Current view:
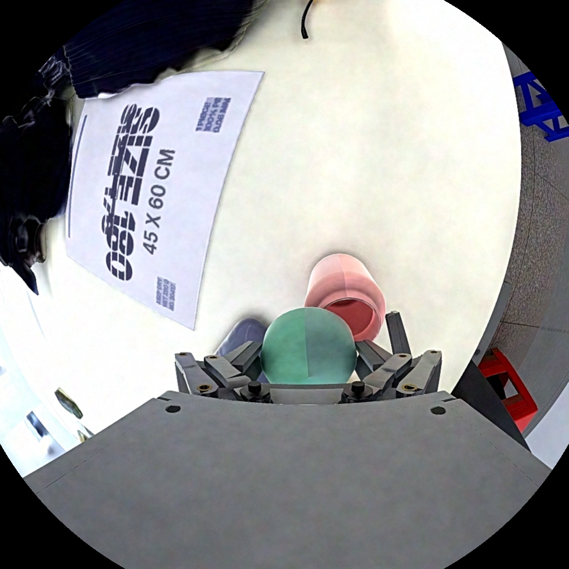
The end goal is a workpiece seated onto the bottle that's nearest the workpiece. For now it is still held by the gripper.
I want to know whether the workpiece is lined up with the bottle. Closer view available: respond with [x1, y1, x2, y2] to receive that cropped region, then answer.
[170, 190, 410, 430]
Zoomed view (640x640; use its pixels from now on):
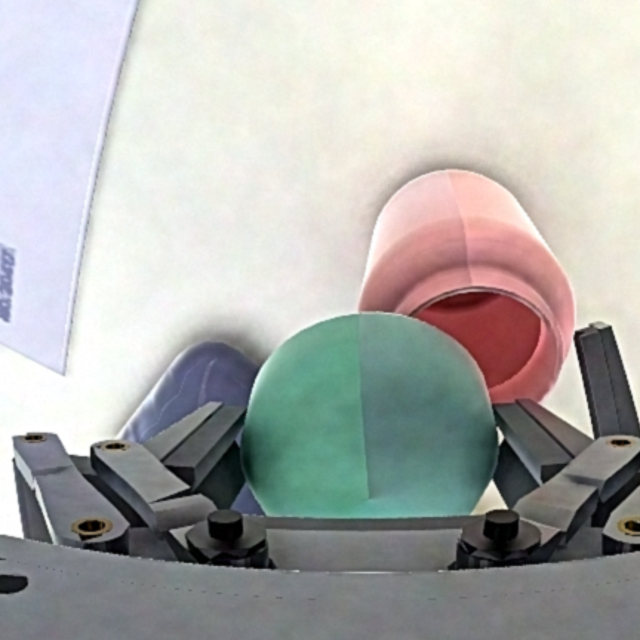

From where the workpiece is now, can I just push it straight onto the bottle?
No. Swing the workpiece's back end 4° left, pivoting on its leading end. Shift the workpiece 32.7 mm right and 12.3 mm to the near side. Then push it straight on.

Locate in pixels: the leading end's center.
(369, 412)

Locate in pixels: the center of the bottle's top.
(473, 363)

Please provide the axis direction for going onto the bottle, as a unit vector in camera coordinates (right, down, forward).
[0.17, -0.32, 0.93]

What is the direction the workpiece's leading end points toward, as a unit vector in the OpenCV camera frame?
[0.09, -0.32, 0.94]

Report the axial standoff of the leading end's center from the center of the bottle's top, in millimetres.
7.7 mm

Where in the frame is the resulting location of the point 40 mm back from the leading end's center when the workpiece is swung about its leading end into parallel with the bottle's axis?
(357, 497)

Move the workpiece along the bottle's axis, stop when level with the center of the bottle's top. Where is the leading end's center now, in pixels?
(371, 398)
